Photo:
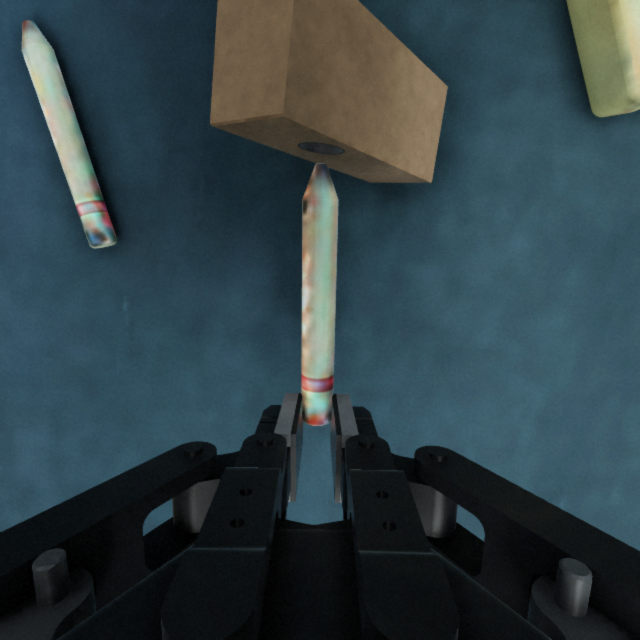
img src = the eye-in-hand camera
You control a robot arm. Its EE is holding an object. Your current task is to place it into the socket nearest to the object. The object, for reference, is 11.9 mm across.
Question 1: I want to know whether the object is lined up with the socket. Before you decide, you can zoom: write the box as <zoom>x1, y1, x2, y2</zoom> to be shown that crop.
<zoom>240, 120, 420, 300</zoom>
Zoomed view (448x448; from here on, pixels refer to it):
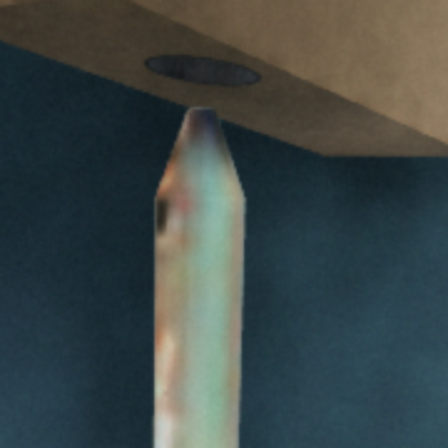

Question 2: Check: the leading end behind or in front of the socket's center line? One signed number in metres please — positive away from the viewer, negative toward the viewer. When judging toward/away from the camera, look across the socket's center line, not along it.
0.0026

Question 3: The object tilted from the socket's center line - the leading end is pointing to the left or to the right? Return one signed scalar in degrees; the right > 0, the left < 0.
-6

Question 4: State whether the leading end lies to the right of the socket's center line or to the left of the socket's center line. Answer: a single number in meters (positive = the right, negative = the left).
0.0004

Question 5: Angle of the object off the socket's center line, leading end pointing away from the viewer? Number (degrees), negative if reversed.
-3

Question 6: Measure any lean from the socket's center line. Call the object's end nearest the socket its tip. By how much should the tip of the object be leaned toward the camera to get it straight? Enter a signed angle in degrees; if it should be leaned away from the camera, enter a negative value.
-3°
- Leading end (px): [201, 108]
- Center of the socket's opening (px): [202, 71]
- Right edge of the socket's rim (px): [255, 78]
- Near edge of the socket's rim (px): [203, 58]
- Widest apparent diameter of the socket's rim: 108 px
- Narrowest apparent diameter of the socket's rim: 24 px
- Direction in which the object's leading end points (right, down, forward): [0.02, -0.97, -0.25]
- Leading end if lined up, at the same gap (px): [198, 103]
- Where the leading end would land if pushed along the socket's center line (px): [205, 76]
